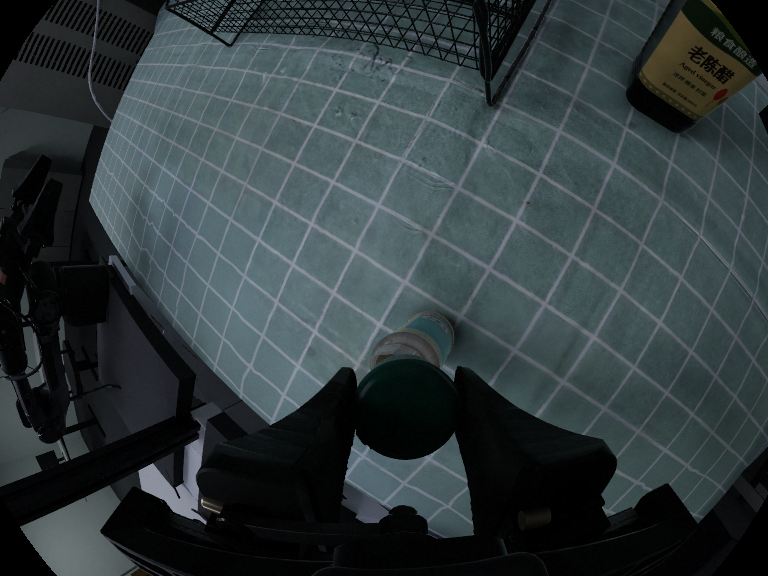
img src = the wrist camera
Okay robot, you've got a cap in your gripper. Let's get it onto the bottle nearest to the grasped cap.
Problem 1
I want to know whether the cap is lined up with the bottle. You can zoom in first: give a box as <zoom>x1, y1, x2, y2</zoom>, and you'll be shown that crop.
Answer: <zoom>280, 260, 480, 460</zoom>
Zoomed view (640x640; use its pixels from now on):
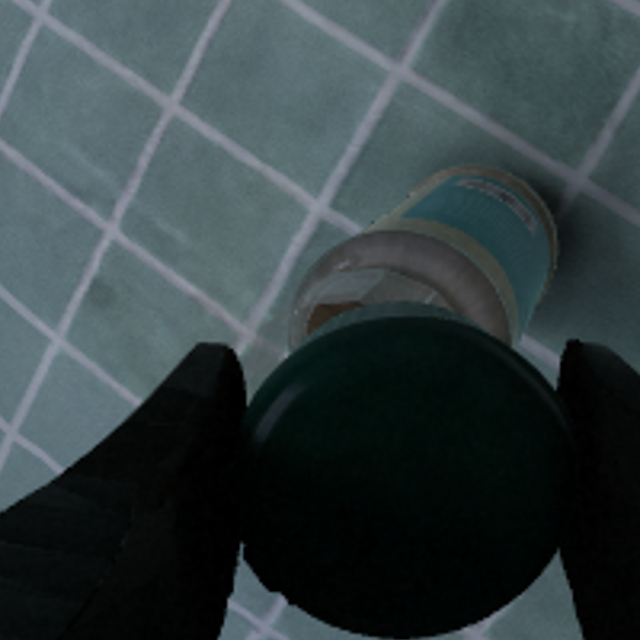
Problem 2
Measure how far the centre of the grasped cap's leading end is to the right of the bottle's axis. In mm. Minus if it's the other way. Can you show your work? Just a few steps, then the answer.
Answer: Leading end at (399, 429), bottle at (347, 400)
Gap along the axis ≈ 8.1 mm
Pushed straight on, it lands at (415, 405)
Its miss has a component of 68.3 px to the right
Scale that way ≈ 7.26 px/mm
Offset = 68.3 / 7.26 = 9.4 mm
Answer: 9.4
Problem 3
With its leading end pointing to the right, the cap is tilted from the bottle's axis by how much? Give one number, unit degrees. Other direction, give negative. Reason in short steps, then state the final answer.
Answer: Leading end at (399, 429)
20 mm back along its center line: (399, 487)
If it were straight, that would be at (350, 501)
The difference has a component of 47.4 px to the right
At about 9.22 px/mm, that's 47.4 / 9.22 = 5.1 mm
Its back end leans asin(5.1 / 20) = 15° that way, so its leading end points to the left
Answer: -15
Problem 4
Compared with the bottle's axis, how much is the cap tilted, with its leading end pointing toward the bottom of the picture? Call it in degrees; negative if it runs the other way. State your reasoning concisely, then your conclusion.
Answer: Leading end at (399, 429)
20 mm back along its center line: (399, 487)
If it were straight, that would be at (350, 501)
The difference has a component of 17.4 px toward the top of the picture
At about 8.13 px/mm, that's 17.4 / 8.13 = 2.1 mm
Its back end leans asin(2.1 / 20) = 6° that way, so its leading end points toward the bottom of the picture
Answer: 6
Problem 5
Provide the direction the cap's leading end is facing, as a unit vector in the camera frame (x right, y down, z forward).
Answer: [0.07, 0.03, 1.00]
